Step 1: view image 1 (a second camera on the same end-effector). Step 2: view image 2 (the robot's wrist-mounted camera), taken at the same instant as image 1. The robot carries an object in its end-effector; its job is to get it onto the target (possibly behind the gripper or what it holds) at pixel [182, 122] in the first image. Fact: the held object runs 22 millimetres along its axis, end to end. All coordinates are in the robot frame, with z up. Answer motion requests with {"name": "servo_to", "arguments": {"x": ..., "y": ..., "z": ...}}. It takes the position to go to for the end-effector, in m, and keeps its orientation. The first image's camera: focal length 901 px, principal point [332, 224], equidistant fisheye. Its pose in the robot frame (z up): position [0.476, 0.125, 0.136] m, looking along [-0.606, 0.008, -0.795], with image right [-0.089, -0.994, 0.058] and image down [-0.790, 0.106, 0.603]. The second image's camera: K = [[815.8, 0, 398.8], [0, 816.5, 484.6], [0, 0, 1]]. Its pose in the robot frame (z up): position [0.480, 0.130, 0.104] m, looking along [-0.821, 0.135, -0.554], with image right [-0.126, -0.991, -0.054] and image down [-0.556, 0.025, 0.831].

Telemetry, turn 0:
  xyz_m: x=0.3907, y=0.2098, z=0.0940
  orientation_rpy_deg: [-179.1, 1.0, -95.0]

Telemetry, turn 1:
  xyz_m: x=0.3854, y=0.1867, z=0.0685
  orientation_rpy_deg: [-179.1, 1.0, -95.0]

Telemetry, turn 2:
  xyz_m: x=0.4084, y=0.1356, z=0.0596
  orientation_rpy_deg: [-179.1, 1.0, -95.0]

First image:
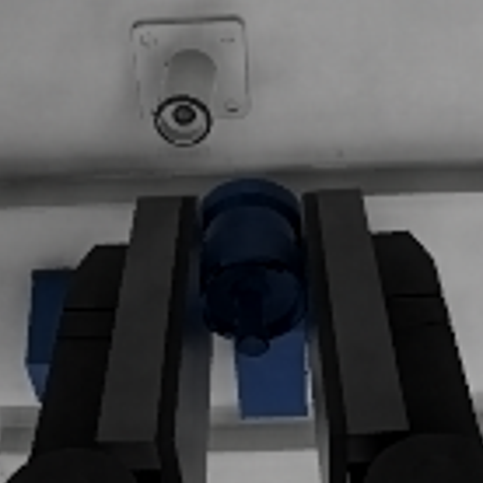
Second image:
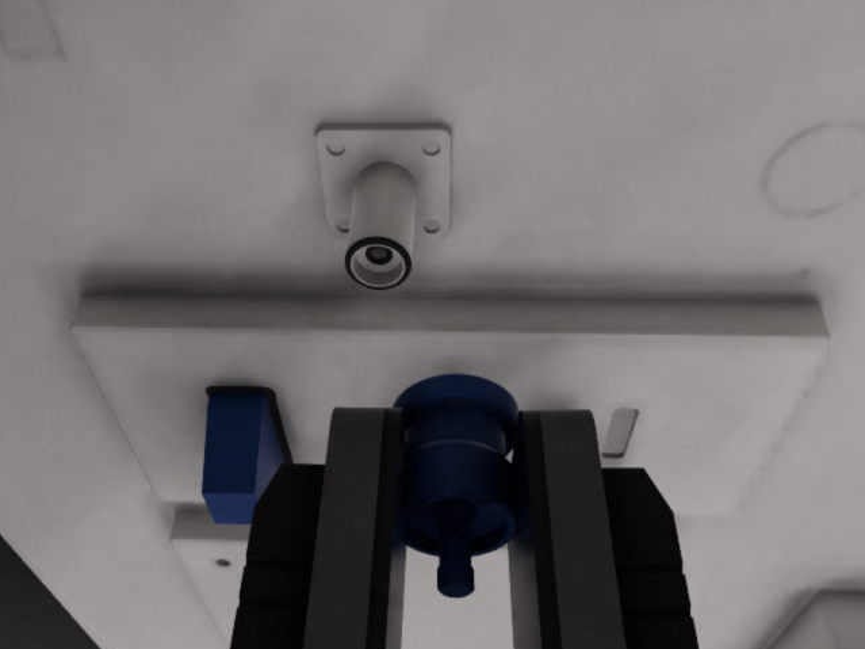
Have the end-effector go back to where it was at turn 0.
{"name": "servo_to", "arguments": {"x": 0.3907, "y": 0.2098, "z": 0.0940}}
